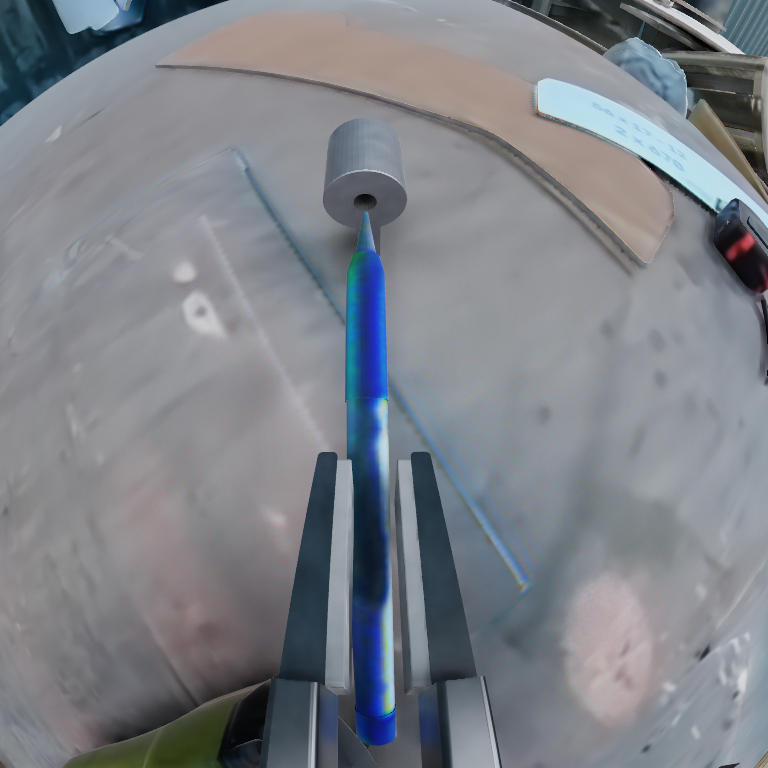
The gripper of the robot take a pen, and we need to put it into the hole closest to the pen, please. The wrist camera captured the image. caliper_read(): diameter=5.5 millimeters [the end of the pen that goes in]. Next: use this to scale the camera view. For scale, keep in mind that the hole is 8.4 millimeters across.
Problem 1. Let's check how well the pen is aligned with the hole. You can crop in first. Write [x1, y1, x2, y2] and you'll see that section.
[290, 130, 440, 280]
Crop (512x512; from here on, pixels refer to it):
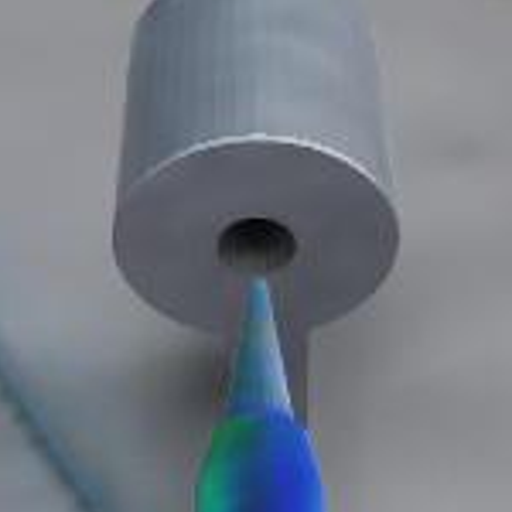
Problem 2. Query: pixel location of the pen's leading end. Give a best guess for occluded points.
[258, 283]
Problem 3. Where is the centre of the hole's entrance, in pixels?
[256, 246]
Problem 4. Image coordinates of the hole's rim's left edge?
[216, 247]
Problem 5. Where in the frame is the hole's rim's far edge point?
[257, 273]
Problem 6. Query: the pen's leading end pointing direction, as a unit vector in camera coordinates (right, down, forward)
[-0.02, -0.97, 0.25]
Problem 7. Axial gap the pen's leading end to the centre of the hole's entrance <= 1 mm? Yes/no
no
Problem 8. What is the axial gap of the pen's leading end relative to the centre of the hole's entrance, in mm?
12.2 mm
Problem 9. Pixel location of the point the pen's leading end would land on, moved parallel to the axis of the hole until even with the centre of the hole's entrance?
[257, 202]
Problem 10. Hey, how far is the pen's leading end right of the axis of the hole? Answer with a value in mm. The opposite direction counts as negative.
0.1
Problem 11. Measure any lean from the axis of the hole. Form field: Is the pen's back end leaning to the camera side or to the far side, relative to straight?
The back end leans 4° to the far side.
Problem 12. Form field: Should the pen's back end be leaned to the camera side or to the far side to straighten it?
The back end should be leaned 4° to the camera side.
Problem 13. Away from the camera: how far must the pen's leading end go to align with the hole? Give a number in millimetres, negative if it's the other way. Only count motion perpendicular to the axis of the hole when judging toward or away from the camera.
6.5
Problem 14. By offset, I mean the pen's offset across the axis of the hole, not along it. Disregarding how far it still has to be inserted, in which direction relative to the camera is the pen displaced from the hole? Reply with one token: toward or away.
toward
